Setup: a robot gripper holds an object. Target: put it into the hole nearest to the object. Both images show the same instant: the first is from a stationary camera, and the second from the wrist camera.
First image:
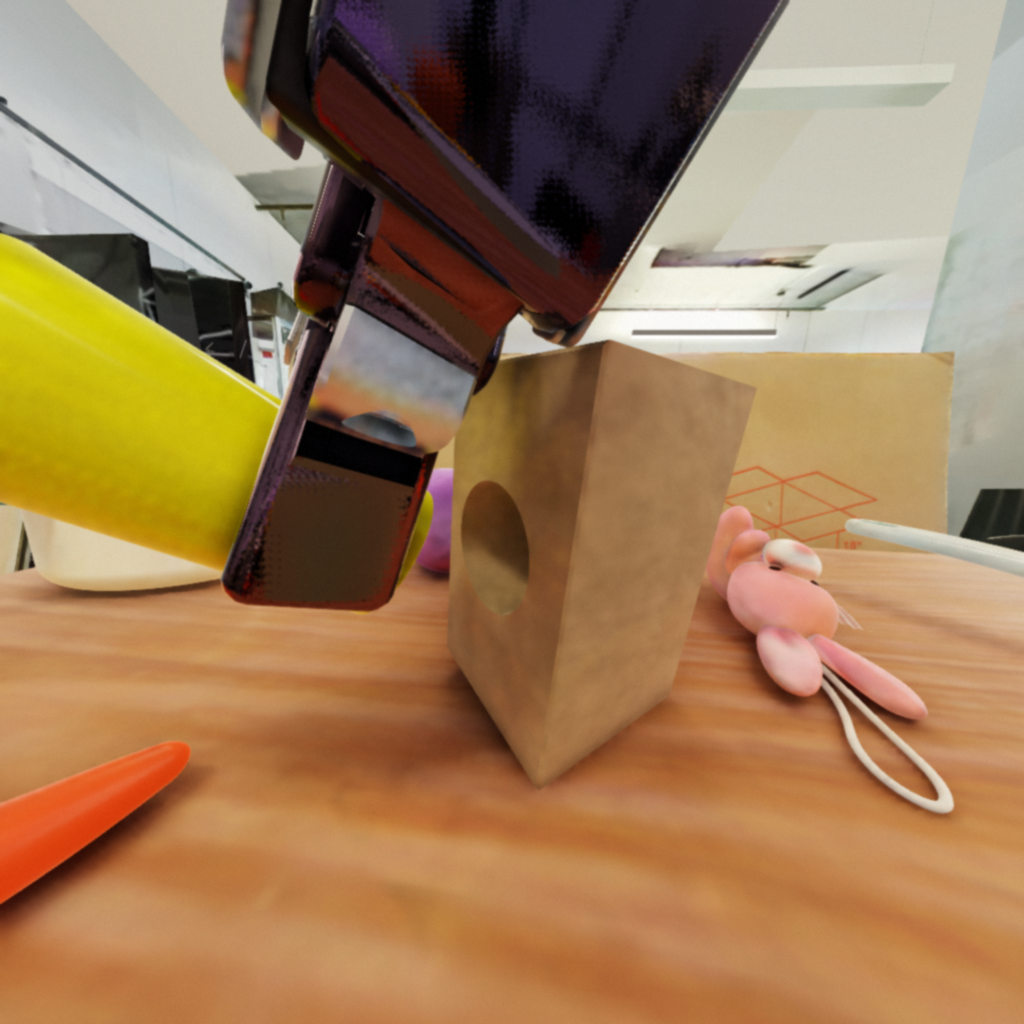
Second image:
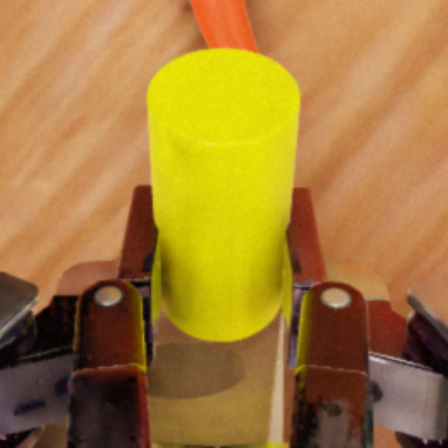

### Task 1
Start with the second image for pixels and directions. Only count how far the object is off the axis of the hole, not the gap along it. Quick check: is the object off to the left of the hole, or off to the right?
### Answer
It's off to the right.

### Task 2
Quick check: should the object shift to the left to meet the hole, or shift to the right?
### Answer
It should shift to the left.

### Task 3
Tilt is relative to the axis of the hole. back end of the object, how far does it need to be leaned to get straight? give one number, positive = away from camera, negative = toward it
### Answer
+34°

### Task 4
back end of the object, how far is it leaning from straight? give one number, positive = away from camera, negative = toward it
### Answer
-34°
